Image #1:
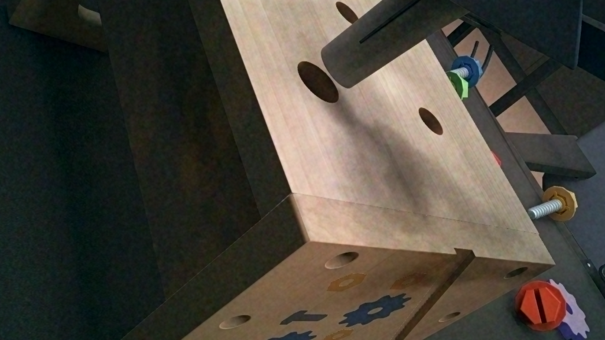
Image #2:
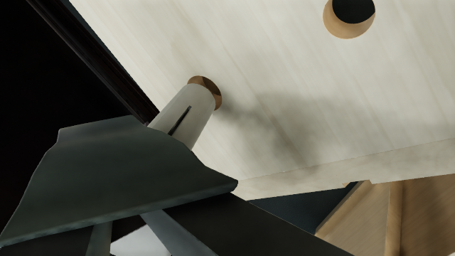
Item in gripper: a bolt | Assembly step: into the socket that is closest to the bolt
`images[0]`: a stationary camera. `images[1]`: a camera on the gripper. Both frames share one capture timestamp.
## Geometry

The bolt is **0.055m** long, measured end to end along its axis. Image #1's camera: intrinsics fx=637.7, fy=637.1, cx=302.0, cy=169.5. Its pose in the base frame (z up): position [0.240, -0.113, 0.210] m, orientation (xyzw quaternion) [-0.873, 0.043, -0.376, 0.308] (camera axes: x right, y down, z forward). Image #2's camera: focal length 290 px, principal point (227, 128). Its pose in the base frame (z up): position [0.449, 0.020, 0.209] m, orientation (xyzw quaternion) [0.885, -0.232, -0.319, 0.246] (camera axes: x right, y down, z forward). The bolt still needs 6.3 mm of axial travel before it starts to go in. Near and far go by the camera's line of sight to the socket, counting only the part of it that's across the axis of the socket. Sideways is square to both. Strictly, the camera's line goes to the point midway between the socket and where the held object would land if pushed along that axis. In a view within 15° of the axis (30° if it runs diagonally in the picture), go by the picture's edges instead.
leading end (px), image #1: (336, 68)
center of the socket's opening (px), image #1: (318, 81)
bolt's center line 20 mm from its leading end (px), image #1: (390, 28)
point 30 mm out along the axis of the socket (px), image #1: (389, 11)
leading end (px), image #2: (197, 99)
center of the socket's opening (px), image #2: (203, 94)
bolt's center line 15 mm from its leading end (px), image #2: (180, 124)
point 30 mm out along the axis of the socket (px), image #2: (156, 140)
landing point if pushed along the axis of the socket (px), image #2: (206, 91)
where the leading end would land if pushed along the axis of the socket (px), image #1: (322, 82)
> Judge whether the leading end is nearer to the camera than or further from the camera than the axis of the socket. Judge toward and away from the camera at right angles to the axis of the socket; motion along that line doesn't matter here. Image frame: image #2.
nearer
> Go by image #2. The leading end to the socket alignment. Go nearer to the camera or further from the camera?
further
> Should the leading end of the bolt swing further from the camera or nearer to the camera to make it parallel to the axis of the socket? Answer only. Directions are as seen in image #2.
nearer
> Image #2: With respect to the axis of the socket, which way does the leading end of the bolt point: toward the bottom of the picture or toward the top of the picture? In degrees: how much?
6° up
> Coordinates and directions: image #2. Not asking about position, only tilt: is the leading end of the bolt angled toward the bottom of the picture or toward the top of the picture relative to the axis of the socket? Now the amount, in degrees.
6° up
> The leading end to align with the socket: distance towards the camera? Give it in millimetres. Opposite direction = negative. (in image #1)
2
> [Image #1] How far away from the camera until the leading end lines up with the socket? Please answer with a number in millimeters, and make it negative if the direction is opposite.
-2
